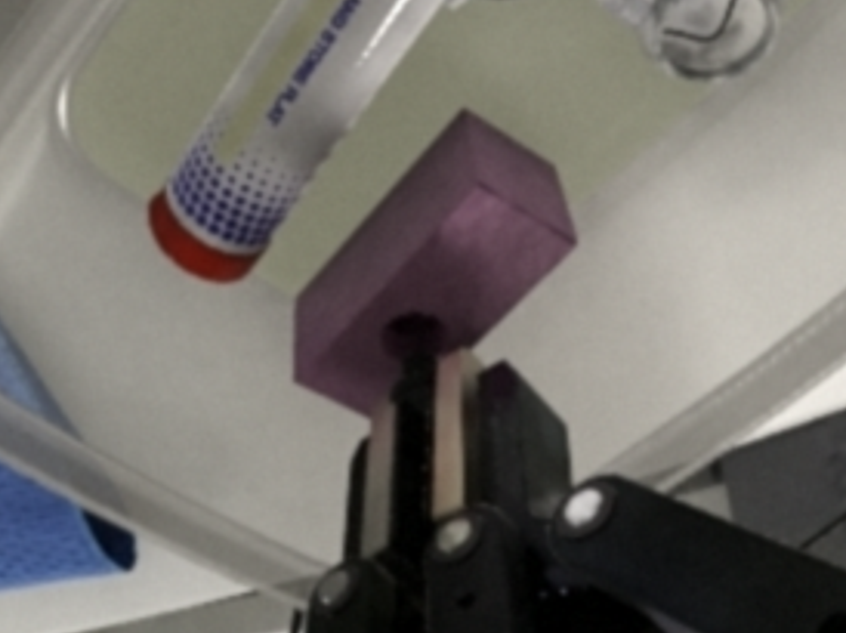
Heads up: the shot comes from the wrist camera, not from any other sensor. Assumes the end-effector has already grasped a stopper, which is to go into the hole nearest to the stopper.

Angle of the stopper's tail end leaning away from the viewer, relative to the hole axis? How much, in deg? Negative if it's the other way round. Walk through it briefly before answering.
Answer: Leading end at [418, 362]
10 mm back along its center line: [423, 403]
If it were straight, that would be at [423, 406]
The difference has a component of 2.6 px toward the viewer
At about 4.52 px/mm, that's 2.6 / 4.52 = 0.6 mm
Its tail end leans asin(0.6 / 10) = 3° that way, so its leading end points away from the viewer
Answer: -3
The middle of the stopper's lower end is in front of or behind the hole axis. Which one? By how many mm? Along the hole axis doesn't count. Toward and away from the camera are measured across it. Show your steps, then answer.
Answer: Leading end at [418, 362], hole at [414, 338]
Gap along the axis ≈ 2.0 mm
Pushed straight in, it lands at [417, 354]
Its miss has a component of 16.1 px away from the viewer
Scale that way ≈ 4.55 px/mm
Offset = 16.1 / 4.55 = 3.5 mm
Answer: behind, 3.5 mm
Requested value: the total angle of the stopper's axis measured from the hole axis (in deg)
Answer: 3°
